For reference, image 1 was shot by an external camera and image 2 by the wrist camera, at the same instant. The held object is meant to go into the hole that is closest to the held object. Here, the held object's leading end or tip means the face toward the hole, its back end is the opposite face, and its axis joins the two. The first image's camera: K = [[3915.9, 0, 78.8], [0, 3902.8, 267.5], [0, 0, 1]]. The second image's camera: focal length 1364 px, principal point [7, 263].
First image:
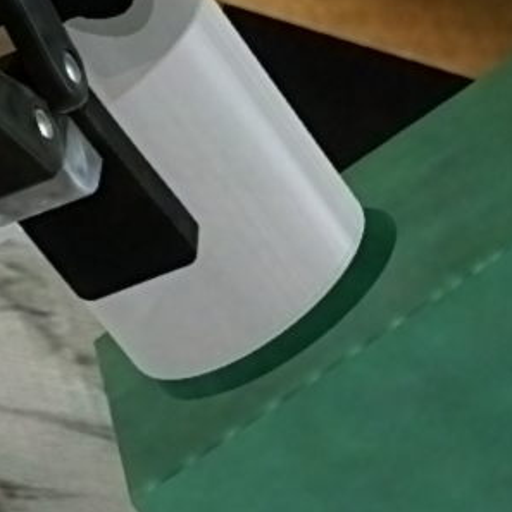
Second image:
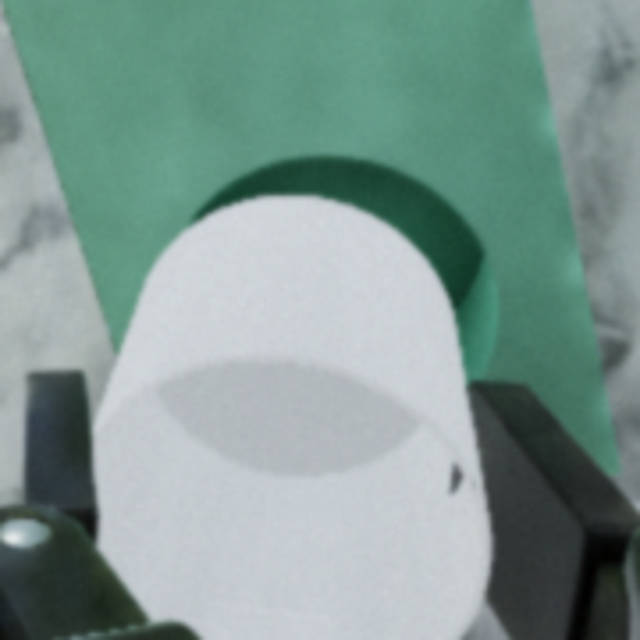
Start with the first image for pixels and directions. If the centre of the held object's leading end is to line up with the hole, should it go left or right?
right

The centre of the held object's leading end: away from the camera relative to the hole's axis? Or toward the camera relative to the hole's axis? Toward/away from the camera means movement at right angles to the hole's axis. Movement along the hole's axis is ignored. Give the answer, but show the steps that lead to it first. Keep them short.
The first image: leading end at [251, 289], hole at [275, 302]
The second image: leading end at [292, 340], hole at [327, 311]
Let g be the gap along the axis, d the offset away from the first image's camera, and s the offset to the right in the first image
s ≈ -1.9 mm
In the first image it looks 4.1 mm out along the axis: 0.92 g + 0.38 d = 4.1
In the second image it looks -4.4 mm across the axis (right is positive): -0.9 d - 0.43 s = -4.4
Solving: g = 2.1 mm, d = 5.8 mm
Answer: away

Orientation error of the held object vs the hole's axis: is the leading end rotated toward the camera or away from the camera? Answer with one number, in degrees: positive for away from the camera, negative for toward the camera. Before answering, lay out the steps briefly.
If it were straight, the held object would be seen about 68° from end-on
It's seen about 66° from end-on
Its back end leans 68 - 66 = 2° toward the camera, so its leading end points away from the camera
Answer: +2
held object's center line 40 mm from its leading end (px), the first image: [114, 107]
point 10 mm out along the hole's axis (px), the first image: [241, 257]
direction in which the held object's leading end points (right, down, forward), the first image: [0.56, 0.74, 0.37]
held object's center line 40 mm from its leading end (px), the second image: [277, 494]
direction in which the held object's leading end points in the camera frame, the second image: [0.23, -0.40, 0.89]
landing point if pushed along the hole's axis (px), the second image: [293, 334]
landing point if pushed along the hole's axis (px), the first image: [258, 298]
